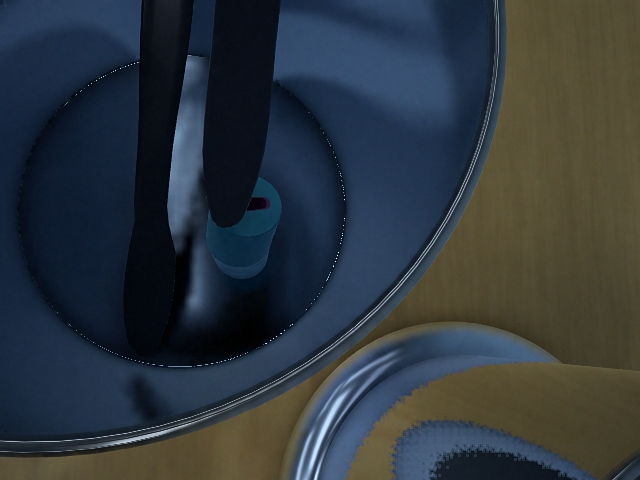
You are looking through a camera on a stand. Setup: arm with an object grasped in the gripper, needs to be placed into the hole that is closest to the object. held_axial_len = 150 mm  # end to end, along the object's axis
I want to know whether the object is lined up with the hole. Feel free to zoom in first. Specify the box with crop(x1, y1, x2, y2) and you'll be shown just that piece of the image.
crop(100, 100, 310, 310)
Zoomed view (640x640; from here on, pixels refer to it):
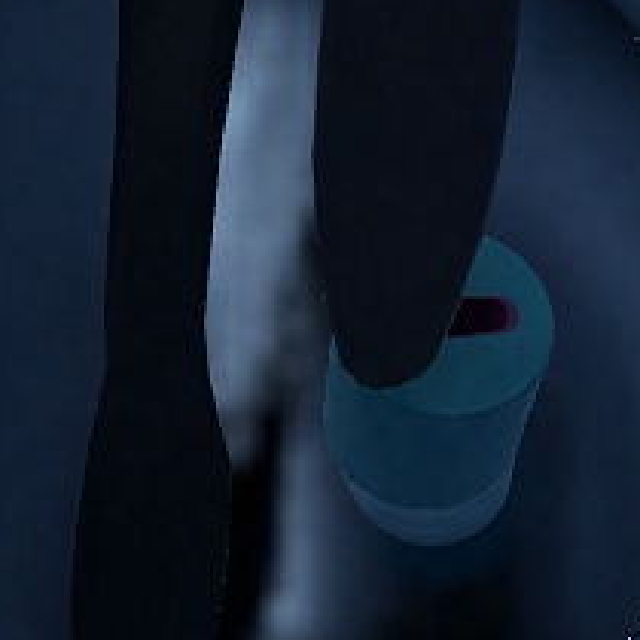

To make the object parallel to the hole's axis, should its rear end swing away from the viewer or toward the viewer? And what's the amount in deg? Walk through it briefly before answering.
Leading end at [387, 374]
30 mm back along its center line: [405, 156]
If it were straight, that would be at [422, 179]
The difference has a component of 19.5 px away from the viewer
At about 12.0 px/mm, that's 19.5 / 12.0 = 1.6 mm
Its rear end leans asin(1.6 / 30) = 3° that way, so its leading end points toward the viewer
=> Toward, 3°

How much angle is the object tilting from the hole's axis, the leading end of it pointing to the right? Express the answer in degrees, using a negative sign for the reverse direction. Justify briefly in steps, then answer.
Leading end at [387, 374]
30 mm back along its center line: [405, 156]
If it were straight, that would be at [422, 179]
The difference has a component of 21.1 px to the left
At about 14.62 px/mm, that's 21.1 / 14.62 = 1.4 mm
Its rear end leans asin(1.4 / 30) = 3° that way, so its leading end points to the right
=> 3

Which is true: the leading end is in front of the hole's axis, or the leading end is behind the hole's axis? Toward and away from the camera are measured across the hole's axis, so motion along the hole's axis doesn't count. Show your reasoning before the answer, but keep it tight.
Leading end at [387, 374], hole at [446, 317]
Gap along the axis ≈ 10.3 mm
Pushed straight in, it lands at [377, 426]
Its miss has a component of 120.3 px toward the viewer
Scale that way ≈ 9.64 px/mm
Offset = 120.3 / 9.64 = 12.5 mm
=> In front

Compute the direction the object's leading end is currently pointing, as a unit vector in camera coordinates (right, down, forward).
[-0.19, 0.48, 0.86]
